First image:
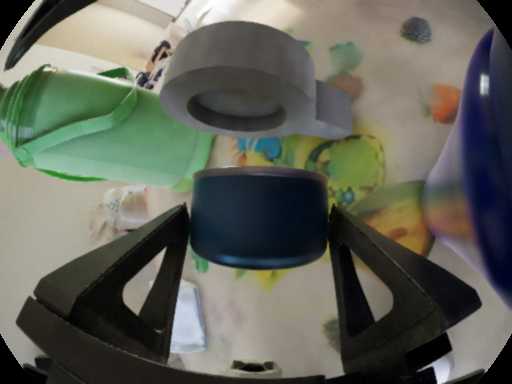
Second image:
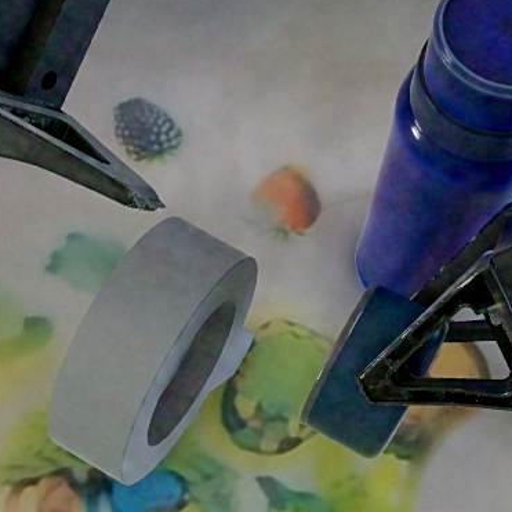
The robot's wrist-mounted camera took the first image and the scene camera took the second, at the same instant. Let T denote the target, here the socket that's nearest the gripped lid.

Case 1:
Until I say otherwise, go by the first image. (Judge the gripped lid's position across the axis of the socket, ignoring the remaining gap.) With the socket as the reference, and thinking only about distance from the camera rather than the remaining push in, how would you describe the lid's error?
Closer to the camera than the target
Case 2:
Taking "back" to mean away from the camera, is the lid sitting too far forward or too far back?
too far forward
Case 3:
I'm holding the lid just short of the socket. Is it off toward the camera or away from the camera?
It's off toward the camera.
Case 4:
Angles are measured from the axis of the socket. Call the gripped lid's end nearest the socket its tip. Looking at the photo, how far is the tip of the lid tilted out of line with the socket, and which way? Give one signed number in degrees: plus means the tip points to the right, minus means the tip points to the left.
-3°
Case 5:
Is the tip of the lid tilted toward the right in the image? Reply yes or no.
no
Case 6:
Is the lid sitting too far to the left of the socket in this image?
No
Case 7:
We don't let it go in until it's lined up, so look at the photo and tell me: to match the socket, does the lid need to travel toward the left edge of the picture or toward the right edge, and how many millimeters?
Toward the left edge, 19.4 mm
